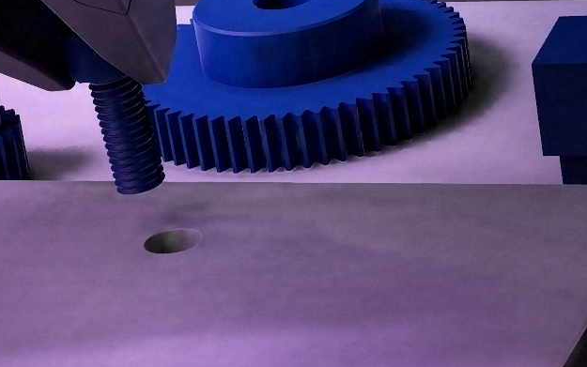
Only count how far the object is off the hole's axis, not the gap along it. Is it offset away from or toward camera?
Away
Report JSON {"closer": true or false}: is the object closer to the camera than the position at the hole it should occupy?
{"closer": false}
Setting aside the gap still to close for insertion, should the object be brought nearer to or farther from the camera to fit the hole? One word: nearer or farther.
nearer
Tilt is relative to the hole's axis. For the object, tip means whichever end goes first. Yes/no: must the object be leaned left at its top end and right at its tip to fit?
no
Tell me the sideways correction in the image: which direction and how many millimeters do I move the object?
Right, 3.3 mm
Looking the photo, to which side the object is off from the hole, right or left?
Left
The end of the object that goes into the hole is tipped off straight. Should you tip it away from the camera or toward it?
away
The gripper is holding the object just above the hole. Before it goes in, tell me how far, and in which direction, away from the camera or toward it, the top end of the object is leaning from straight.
2 degrees, away from the camera
